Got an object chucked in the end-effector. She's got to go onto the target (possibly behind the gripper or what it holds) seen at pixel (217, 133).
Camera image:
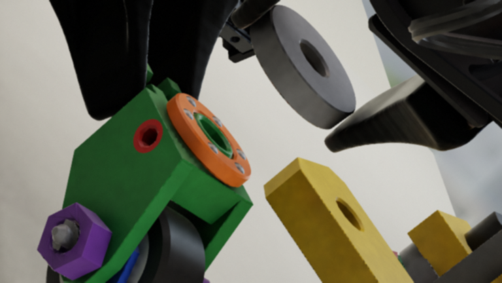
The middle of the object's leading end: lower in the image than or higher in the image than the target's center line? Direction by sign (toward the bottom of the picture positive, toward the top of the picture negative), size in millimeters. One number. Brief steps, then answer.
Leading end at (292, 75), target at (217, 133)
Gap along the axis ≈ 34.7 mm
Pushed straight on, it lands at (219, 137)
Its miss has a component of 4.6 px toward the bottom of the picture
Scale that way ≈ 2.79 px/mm
Offset = 4.6 / 2.79 = 1.6 mm
So: 1.6
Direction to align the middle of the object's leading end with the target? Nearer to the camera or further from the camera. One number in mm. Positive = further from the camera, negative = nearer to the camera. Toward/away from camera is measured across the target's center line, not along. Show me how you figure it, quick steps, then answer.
Leading end at (292, 75), target at (217, 133)
Gap along the axis ≈ 34.7 mm
Pushed straight on, it lands at (219, 137)
Its miss has a component of 0.9 px nearer to the camera
Scale that way ≈ 0.65 px/mm
Offset = 0.9 / 0.65 = 1.4 mm
So: 1.4
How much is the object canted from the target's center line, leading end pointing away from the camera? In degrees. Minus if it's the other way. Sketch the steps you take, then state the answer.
If it were straight, the object would be seen about 79° from end-on
It's seen about 71° from end-on
Its back end leans 79 - 71 = 8° nearer to the camera, so its leading end points further from the camera
So: 8
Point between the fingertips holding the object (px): (300, 67)
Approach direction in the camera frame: [-0.74, 0.63, 0.22]
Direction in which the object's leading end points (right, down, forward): [-0.75, 0.55, 0.35]
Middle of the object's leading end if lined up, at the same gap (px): (289, 71)
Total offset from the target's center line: 2.1 mm
